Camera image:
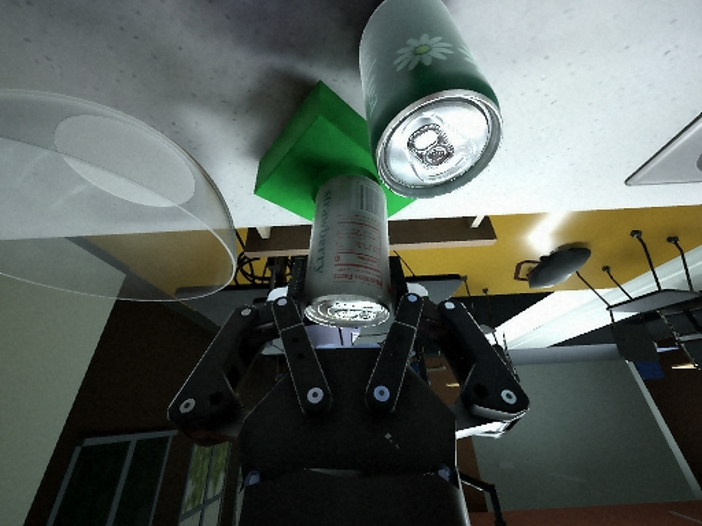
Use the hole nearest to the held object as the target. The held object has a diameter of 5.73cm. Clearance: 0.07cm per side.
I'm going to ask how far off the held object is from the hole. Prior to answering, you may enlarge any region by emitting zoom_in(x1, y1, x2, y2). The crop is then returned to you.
zoom_in(210, 130, 430, 350)
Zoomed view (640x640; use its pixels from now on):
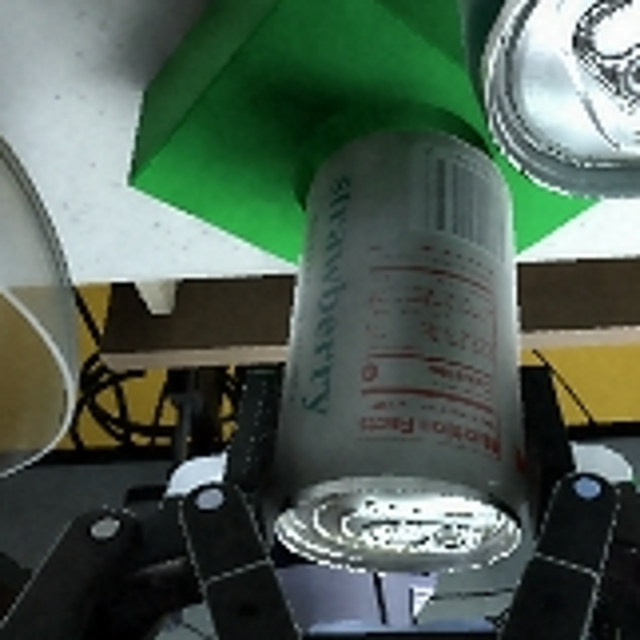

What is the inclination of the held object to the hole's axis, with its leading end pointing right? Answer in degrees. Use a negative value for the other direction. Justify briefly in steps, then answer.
Leading end at (410, 188)
50 mm back along its center line: (405, 331)
If it were straight, that would be at (419, 334)
The difference has a component of 14.4 px left
At about 3.91 px/mm, that's 14.4 / 3.91 = 3.7 mm
Its back end leans asin(3.7 / 50) = 4° that way, so its leading end points right
Answer: 4

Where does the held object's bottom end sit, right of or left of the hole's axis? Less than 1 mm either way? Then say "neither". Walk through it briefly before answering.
Leading end at (410, 188), hole at (393, 181)
Gap along the axis ≈ 3.6 mm
Pushed straight in, it lands at (409, 179)
Its miss has a component of 16.6 px right
Scale that way ≈ 3.44 px/mm
Offset = 16.6 / 3.44 = 4.8 mm
Answer: right
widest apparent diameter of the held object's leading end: 164 px
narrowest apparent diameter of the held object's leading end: 120 px
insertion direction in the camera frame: [-0.05, -0.87, 0.49]
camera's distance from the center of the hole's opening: 23.3 cm
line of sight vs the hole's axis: 46°
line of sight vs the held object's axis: 45°
